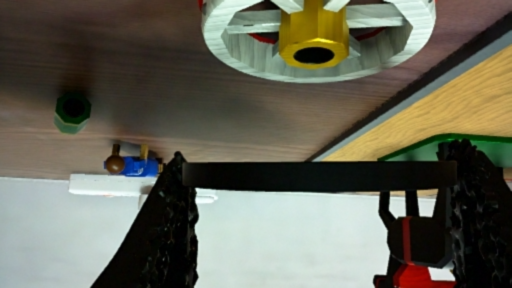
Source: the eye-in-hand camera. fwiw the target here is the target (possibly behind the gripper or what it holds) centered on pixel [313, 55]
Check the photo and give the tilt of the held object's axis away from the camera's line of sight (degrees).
90

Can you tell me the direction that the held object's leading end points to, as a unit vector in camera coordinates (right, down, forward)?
[-0.01, -1.00, 0.04]

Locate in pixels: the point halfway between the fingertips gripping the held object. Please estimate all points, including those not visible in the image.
[313, 156]

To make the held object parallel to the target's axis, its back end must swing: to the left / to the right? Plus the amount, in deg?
1° left

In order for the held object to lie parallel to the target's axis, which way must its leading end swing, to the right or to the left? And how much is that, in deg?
1° right

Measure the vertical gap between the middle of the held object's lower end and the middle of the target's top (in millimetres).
30.9

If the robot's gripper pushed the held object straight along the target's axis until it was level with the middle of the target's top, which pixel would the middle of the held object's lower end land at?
[313, 58]

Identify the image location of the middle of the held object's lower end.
[313, 161]

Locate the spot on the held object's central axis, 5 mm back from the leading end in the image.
[313, 179]

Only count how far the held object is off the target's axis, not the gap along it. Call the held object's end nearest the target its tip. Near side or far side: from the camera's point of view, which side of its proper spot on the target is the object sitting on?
Far side

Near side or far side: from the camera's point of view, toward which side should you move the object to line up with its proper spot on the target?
Near side

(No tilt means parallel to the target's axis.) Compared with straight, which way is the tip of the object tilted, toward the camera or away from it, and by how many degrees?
Toward the camera, 10°
